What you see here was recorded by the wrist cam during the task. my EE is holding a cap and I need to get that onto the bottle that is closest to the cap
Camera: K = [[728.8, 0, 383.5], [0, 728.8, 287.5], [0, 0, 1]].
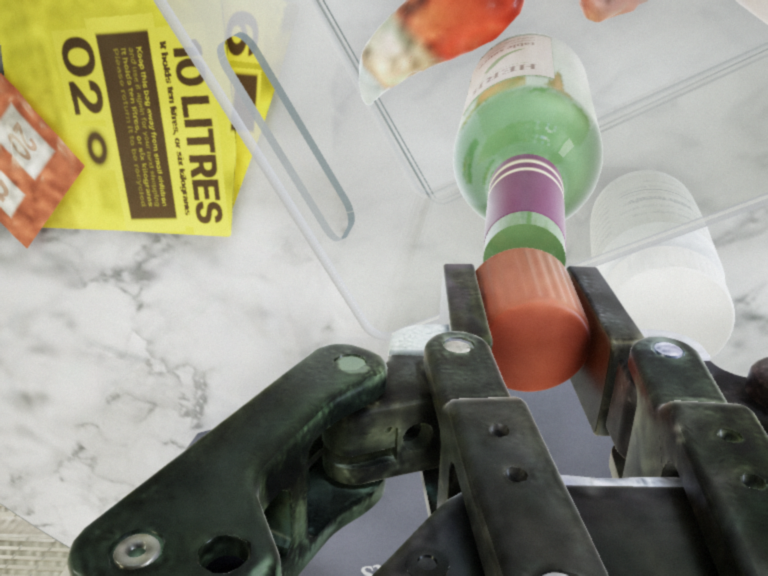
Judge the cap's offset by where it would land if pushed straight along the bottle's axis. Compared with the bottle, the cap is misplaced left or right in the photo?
Left

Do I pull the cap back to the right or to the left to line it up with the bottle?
right

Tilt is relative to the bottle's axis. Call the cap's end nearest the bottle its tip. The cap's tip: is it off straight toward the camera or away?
Toward, by 2.0°.

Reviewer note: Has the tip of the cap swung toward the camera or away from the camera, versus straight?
The tip has swung 2.0° toward the camera.

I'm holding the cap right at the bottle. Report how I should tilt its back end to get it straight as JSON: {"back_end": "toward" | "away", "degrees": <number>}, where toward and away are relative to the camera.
{"back_end": "toward", "degrees": 2.0}

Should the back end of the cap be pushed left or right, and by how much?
Left, 9.3°

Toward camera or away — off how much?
1.8 mm toward the camera.

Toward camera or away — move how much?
1.8 mm away from the camera.
